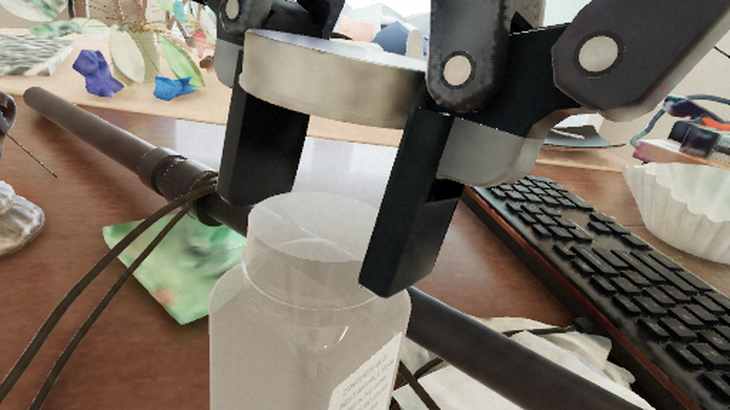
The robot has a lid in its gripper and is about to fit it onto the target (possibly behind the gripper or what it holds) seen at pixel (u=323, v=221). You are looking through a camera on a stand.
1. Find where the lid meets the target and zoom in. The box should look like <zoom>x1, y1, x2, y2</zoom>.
<zoom>190, 0, 590, 400</zoom>
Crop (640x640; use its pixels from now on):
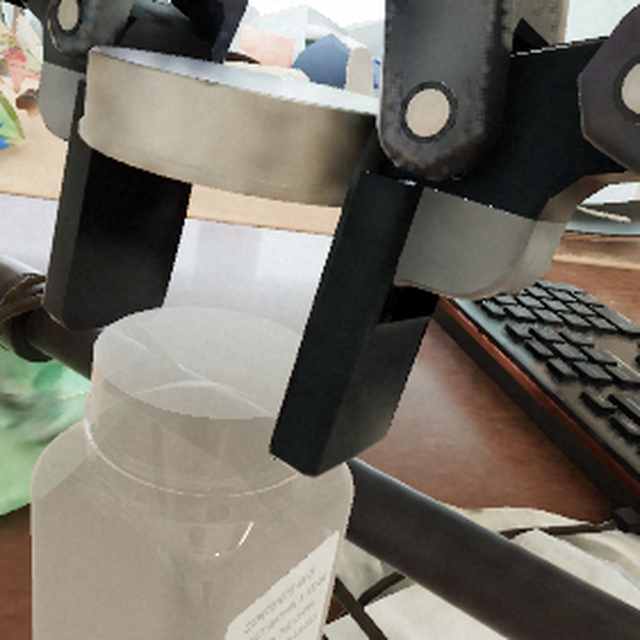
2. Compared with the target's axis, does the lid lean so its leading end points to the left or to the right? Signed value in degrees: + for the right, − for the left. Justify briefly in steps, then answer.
Leading end at (251, 162)
10 mm back along its center line: (265, 85)
If it were straight, that would be at (262, 85)
The difference has a component of 3.0 px to the right
At about 7.72 px/mm, that's 3.0 / 7.72 = 0.4 mm
Its rear end leans asin(0.4 / 10) = 2° that way, so its leading end points to the left
Final answer: -2
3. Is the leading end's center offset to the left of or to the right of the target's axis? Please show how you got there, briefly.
Leading end at (251, 162), target at (213, 354)
Gap along the axis ≈ 30.8 mm
Pushed straight on, it lands at (223, 359)
Its miss has a component of 10.9 px to the right
Scale that way ≈ 6.43 px/mm
Offset = 10.9 / 6.43 = 1.7 mm
Final answer: Right
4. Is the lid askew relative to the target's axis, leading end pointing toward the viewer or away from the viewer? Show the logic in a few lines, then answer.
If it were straight, the lid would be seen about 78° from end-on
It's seen about 80° from end-on
Its rear end leans 80 - 78 = 2° away from the viewer, so its leading end points toward the viewer
Final answer: Toward
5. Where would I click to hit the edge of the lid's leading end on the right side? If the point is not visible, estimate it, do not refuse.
(411, 193)
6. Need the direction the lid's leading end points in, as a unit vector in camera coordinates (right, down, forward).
[-0.20, 0.90, 0.38]
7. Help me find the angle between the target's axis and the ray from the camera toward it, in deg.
62°
